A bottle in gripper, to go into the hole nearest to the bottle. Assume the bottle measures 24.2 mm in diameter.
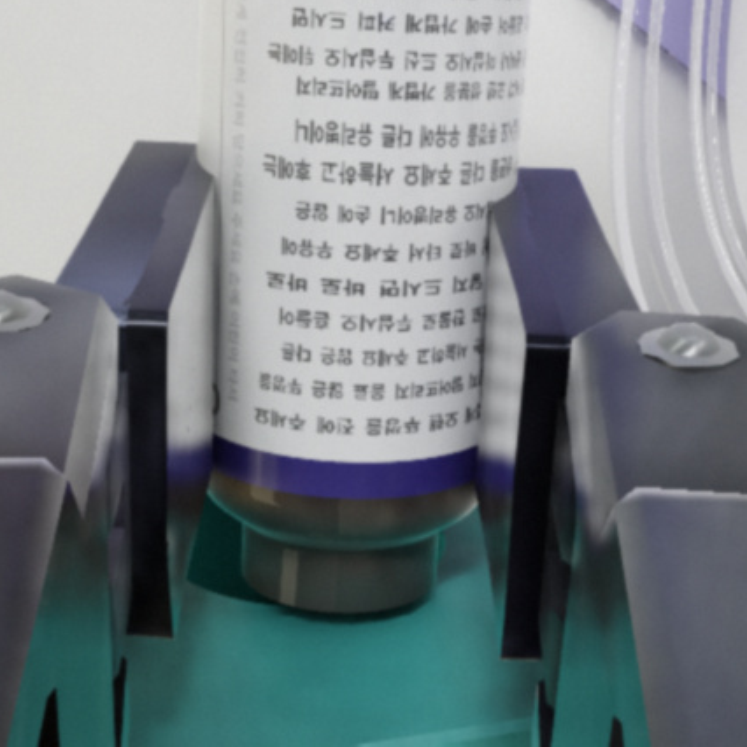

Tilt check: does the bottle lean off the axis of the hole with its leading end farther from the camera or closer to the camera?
Closer

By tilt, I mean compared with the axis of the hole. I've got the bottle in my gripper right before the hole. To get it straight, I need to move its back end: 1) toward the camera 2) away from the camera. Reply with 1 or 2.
1

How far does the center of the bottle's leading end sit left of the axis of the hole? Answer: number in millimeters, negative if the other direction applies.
-3

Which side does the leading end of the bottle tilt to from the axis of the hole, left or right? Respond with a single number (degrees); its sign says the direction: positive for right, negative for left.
0

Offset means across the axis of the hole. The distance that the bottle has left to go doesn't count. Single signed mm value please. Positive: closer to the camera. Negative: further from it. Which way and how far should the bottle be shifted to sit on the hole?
-8

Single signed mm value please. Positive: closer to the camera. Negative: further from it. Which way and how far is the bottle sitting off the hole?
8

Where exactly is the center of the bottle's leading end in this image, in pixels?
[339, 570]

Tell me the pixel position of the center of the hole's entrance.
[299, 532]

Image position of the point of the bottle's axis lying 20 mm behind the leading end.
[349, 334]

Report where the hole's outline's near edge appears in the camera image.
[294, 606]

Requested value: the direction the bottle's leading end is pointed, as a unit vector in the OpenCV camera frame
[-0.05, 0.96, 0.27]

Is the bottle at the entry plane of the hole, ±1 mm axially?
Yes

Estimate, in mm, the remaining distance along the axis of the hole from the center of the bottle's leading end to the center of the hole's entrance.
1 mm

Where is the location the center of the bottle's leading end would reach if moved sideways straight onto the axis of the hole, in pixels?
[299, 523]

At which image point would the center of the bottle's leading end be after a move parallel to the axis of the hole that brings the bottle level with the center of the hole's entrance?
[338, 579]
